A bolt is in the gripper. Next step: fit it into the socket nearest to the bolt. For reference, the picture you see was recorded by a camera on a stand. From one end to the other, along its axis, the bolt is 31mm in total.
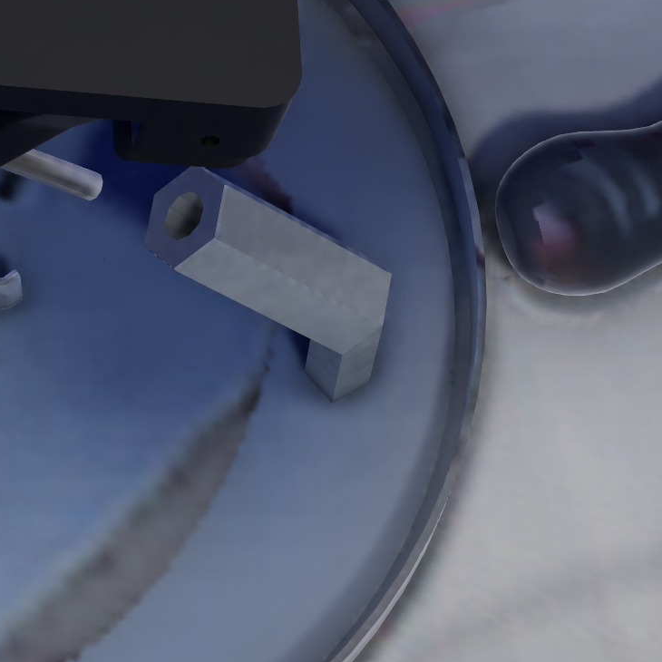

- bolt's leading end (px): [93, 186]
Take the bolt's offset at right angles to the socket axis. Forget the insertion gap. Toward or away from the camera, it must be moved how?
Toward the camera
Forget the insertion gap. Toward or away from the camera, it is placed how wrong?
Too far away from the camera
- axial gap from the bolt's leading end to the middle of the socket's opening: 12.6 mm
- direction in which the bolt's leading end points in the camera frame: [0.71, 0.26, 0.65]
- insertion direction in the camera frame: [0.66, 0.34, 0.67]
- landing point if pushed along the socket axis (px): [145, 213]
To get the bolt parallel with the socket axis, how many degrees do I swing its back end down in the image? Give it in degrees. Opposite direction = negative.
-6
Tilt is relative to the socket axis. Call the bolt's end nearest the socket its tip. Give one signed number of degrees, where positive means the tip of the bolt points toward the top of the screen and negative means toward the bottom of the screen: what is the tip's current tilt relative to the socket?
6
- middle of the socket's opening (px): [183, 215]
